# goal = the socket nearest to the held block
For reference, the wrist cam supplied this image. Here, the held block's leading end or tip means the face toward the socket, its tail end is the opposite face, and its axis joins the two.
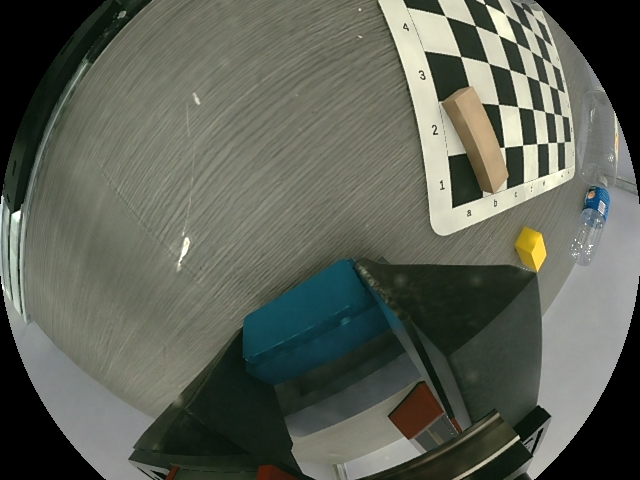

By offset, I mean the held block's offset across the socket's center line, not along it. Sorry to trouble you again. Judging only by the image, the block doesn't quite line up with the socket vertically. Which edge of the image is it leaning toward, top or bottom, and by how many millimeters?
Top, 4.5 mm
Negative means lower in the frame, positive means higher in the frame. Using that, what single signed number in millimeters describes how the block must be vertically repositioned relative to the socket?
-4.5 mm
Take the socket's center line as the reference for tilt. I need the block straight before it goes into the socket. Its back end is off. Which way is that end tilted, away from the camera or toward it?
Toward the camera.
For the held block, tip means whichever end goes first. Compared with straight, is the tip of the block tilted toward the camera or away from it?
The tip is tilted 9° away from the camera.
